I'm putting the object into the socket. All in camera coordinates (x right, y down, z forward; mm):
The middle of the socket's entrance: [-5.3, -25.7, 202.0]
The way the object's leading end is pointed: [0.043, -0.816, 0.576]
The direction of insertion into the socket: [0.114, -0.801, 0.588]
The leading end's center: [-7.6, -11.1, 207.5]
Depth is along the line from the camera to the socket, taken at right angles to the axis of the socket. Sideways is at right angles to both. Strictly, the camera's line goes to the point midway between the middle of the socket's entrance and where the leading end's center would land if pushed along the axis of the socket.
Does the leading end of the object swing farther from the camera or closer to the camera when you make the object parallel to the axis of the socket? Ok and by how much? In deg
Farther, 0.5°
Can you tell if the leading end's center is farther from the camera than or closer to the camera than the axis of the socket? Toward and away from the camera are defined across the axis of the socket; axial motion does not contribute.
Farther
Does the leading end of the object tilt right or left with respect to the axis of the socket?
Left
